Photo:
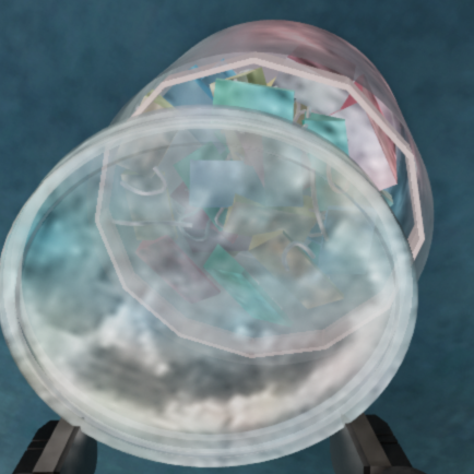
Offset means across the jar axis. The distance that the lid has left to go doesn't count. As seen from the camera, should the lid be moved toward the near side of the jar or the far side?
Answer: near

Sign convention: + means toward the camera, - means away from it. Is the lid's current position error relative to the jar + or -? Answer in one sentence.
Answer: The error is -.

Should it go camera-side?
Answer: Yes.

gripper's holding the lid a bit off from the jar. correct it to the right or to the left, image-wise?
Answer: to the right

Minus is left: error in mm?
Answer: -6 mm

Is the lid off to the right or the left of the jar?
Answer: It's off to the left.

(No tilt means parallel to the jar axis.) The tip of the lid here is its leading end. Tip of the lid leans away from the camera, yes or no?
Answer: Yes

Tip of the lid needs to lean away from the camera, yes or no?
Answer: No

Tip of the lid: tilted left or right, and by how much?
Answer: Left by 9°
